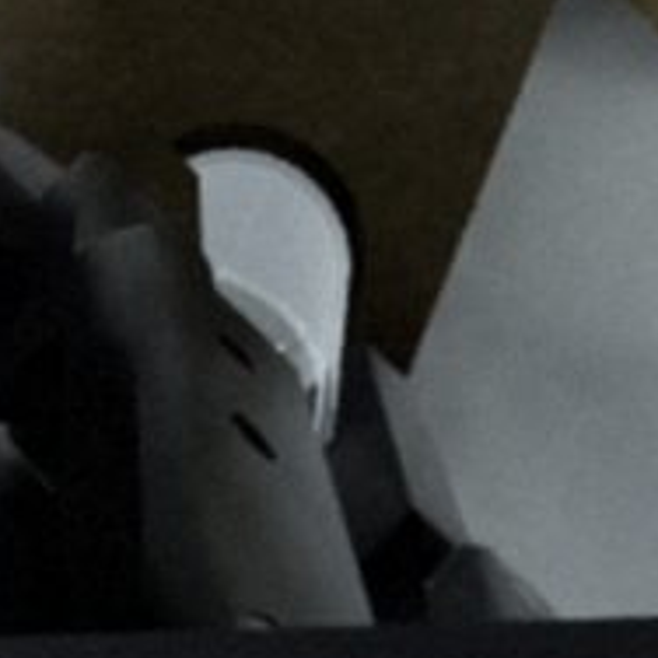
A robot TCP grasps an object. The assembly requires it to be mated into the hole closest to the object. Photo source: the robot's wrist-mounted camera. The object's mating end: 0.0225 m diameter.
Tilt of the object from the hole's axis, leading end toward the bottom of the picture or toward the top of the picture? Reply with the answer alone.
Up
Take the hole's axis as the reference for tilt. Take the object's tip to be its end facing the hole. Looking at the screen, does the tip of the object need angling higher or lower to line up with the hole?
Lower
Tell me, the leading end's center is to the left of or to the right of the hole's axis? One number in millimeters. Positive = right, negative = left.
0.1
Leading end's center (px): (238, 256)
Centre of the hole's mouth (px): (237, 253)
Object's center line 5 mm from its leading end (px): (231, 275)
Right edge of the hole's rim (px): (365, 253)
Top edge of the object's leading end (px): (236, 146)
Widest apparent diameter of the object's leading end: 225 px
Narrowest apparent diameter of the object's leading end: 213 px
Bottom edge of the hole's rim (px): (237, 385)
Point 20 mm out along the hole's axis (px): (237, 309)
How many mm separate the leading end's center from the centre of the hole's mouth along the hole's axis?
Unclear when looking along the axis: roughly 0 to 11 mm. A look from the side would settle it.
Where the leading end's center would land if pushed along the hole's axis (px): (238, 249)
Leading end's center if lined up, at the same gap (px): (237, 259)
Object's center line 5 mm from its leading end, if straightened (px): (238, 269)
